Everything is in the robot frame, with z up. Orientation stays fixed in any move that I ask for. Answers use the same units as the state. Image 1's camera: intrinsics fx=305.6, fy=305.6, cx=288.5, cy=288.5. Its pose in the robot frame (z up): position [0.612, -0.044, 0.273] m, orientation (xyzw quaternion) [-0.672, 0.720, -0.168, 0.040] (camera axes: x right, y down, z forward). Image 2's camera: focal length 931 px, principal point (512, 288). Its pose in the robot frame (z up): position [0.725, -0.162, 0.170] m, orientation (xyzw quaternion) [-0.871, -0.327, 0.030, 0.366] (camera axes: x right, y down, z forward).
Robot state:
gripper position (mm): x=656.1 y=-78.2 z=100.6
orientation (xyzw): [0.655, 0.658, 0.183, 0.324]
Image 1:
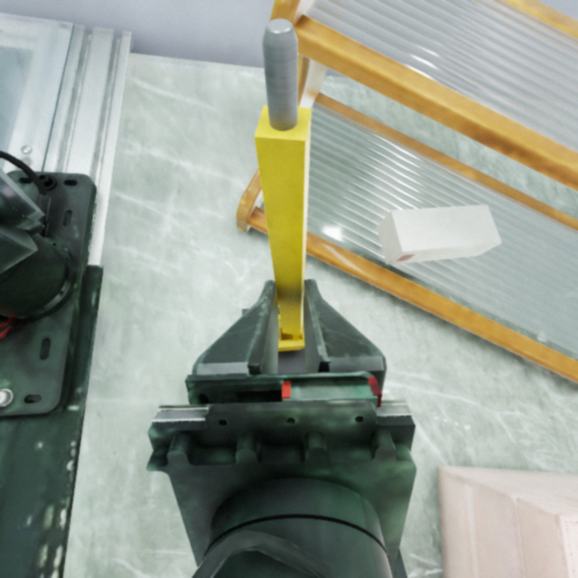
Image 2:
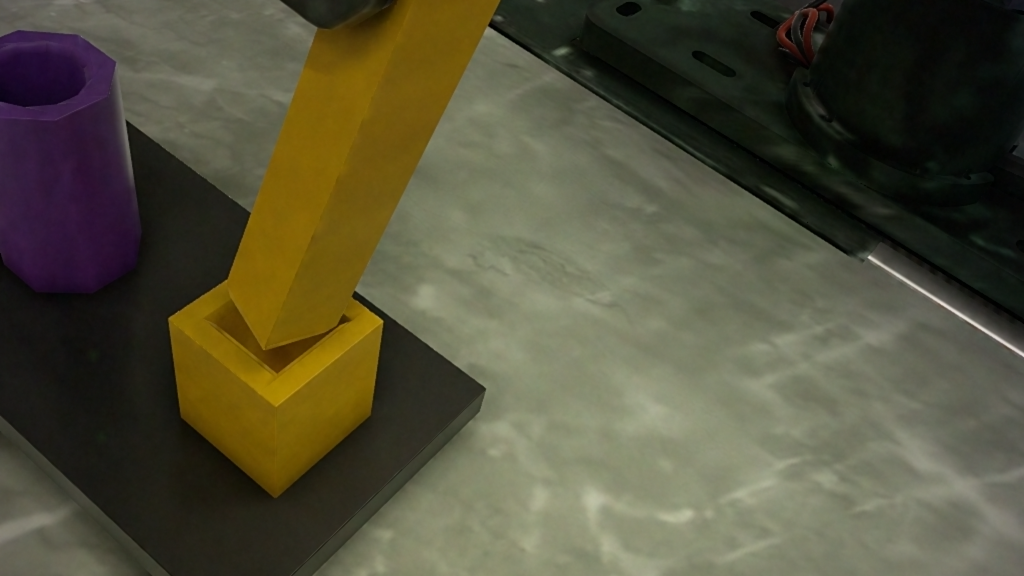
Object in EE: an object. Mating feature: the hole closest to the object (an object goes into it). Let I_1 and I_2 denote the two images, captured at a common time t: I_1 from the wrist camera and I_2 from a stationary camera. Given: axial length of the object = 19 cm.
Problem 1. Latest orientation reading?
[0.655, 0.658, 0.183, 0.324]
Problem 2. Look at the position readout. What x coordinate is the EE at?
656.1 mm
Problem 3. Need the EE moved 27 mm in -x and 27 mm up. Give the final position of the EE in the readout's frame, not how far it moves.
x=629.1 y=-78.2 z=127.6
